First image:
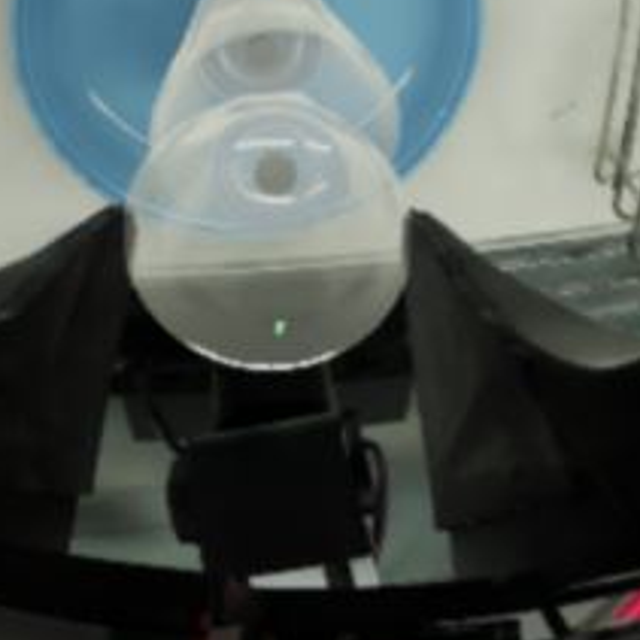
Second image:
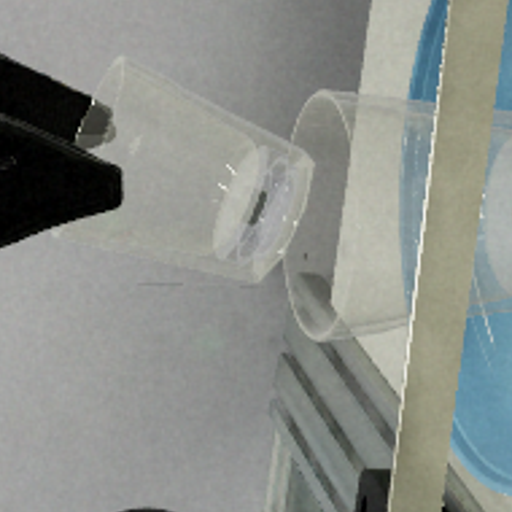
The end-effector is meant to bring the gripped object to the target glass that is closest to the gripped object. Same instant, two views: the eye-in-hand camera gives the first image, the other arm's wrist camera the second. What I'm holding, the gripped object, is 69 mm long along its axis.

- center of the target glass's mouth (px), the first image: (277, 141)
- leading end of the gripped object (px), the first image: (277, 162)
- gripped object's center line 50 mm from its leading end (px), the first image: (269, 217)
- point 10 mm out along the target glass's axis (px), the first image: (280, 158)
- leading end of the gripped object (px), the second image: (282, 217)
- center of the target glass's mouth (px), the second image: (317, 216)
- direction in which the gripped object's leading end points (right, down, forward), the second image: [0.94, 0.33, 0.05]
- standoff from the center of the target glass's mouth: 11 mm
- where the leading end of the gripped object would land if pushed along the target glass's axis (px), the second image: (316, 216)
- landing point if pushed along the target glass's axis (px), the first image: (274, 143)

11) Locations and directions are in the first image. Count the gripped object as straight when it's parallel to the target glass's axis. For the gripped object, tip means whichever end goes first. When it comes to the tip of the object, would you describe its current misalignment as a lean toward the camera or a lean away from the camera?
Away

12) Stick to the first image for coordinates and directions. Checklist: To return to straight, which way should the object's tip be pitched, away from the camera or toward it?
The tip should be pitched 19.7° toward the camera.

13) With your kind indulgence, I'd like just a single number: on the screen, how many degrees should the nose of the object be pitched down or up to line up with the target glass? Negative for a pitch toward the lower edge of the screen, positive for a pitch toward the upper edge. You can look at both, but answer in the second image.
+20.2°

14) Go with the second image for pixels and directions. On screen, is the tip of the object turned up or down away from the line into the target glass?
down
